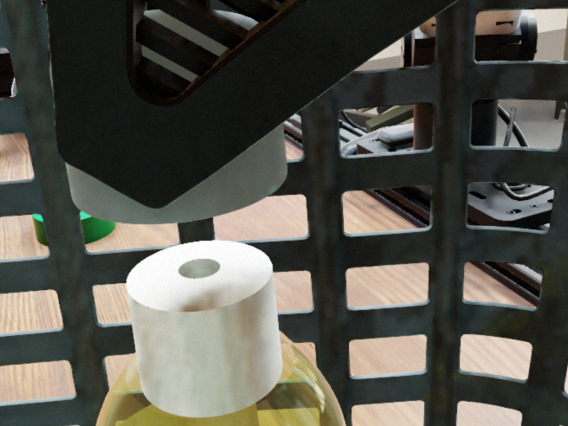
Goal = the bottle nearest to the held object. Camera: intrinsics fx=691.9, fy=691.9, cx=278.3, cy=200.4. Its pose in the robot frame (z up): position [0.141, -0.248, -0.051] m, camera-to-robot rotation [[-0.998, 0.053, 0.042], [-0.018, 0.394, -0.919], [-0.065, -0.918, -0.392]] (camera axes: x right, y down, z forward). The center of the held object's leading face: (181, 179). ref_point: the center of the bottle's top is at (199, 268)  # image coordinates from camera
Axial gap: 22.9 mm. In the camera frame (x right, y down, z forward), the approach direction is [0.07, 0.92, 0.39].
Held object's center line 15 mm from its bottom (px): (168, 87)
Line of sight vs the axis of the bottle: 62°
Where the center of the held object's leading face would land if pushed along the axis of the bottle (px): (197, 303)

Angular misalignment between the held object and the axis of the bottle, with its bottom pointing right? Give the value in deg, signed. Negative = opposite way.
0

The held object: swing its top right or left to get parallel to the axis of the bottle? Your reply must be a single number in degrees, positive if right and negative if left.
0

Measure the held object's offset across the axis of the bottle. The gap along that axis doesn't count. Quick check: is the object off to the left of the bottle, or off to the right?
It's off to the left.

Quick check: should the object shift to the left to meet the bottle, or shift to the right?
It should shift to the right.

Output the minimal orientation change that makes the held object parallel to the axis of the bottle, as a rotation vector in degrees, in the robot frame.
[0, 0, 0]

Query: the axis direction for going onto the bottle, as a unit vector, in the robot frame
[0.00, 0.00, -1.00]

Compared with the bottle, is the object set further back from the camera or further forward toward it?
Further forward

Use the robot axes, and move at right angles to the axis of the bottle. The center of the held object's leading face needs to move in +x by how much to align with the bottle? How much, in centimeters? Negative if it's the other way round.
0.12

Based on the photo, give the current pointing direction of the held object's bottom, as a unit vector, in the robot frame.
[-0.01, 0.00, -1.00]
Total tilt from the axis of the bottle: 0°
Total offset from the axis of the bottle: 1.26 cm
